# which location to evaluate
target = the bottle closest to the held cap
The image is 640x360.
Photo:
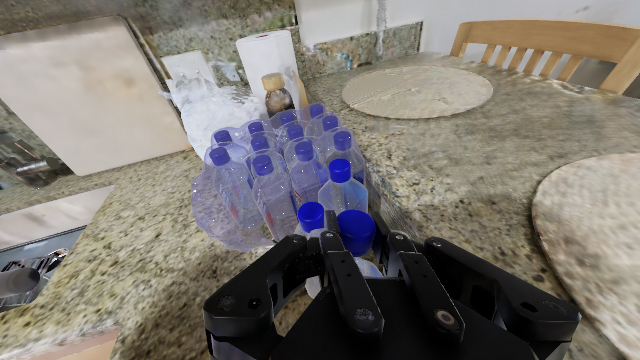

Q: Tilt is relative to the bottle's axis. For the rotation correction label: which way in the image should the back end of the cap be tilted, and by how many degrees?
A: Left, 9°
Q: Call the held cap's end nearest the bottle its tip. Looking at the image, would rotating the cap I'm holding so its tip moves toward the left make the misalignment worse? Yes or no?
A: Yes
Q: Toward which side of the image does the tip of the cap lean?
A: Left
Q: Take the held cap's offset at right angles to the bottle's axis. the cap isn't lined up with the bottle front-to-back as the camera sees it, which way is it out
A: back, away from the camera
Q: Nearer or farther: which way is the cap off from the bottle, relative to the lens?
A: Farther
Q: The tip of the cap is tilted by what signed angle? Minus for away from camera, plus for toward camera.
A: +7°
